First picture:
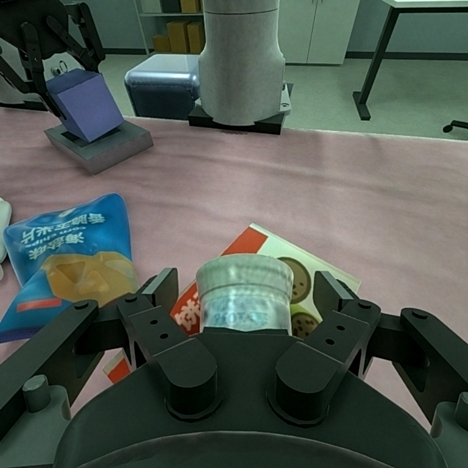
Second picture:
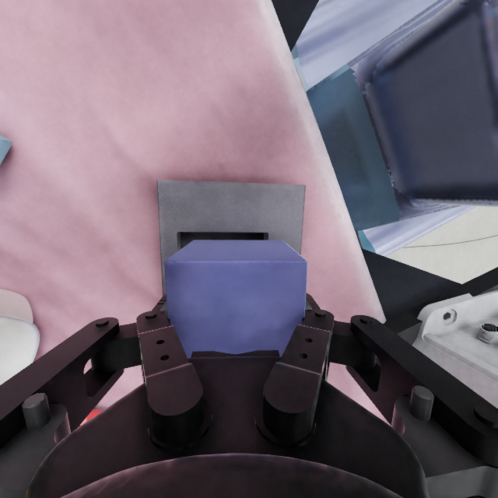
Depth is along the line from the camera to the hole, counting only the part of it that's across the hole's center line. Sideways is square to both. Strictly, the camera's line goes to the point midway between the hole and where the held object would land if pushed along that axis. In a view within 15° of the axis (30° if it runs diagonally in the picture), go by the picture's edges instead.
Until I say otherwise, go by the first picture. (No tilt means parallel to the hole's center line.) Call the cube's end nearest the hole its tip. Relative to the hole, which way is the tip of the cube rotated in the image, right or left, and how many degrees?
Right, 6.8 degrees

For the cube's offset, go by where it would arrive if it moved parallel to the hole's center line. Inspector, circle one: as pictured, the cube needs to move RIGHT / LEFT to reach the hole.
Left

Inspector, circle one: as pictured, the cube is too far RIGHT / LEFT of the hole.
Right

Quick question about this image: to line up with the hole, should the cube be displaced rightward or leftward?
It should be displaced leftward.
